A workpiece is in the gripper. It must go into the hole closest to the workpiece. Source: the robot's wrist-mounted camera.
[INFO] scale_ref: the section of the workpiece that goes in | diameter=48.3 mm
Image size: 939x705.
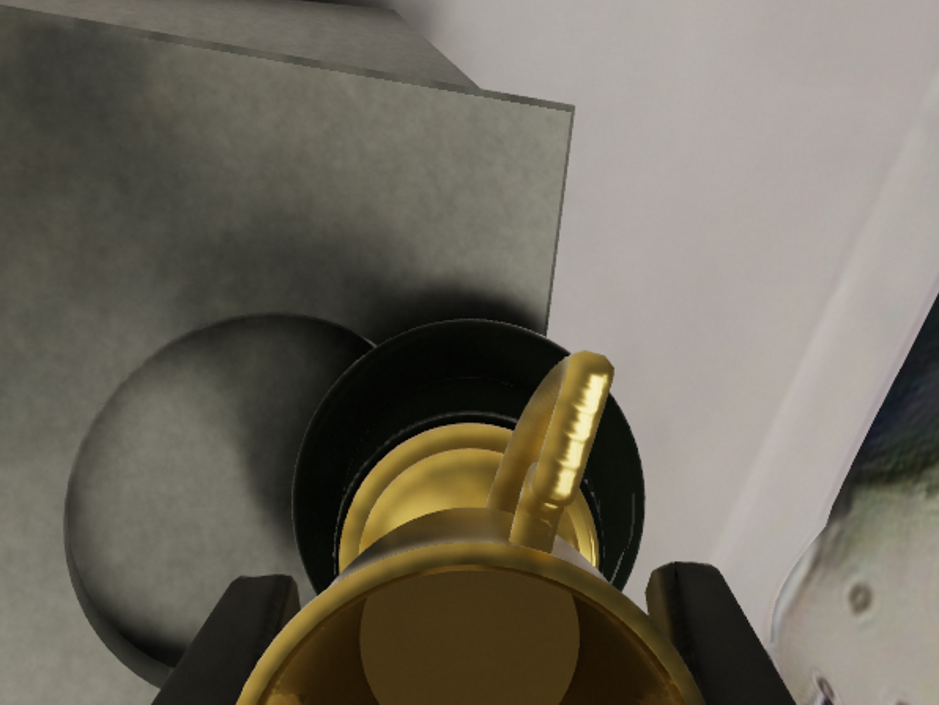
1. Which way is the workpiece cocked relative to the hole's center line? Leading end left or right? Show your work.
Leading end at (468, 497)
50 mm back along its center line: (469, 601)
If it were straight, that would be at (603, 604)
The difference has a component of 128.5 px left
At about 9.71 px/mm, that's 128.5 / 9.71 = 13.2 mm
Its rear end leans asin(13.2 / 50) = 15° that way, so its leading end points right
So: right

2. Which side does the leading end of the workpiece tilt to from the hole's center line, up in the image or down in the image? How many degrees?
down, 1°

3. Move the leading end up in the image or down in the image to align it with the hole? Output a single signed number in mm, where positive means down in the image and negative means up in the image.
1.1
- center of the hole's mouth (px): (266, 507)
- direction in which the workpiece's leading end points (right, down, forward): [-0.02, 0.12, 0.99]

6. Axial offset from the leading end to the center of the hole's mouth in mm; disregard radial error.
Hard to tell when looking along the axis: roughly 0 to 13 mm. A side view would settle it.
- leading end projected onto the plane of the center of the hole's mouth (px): (455, 487)
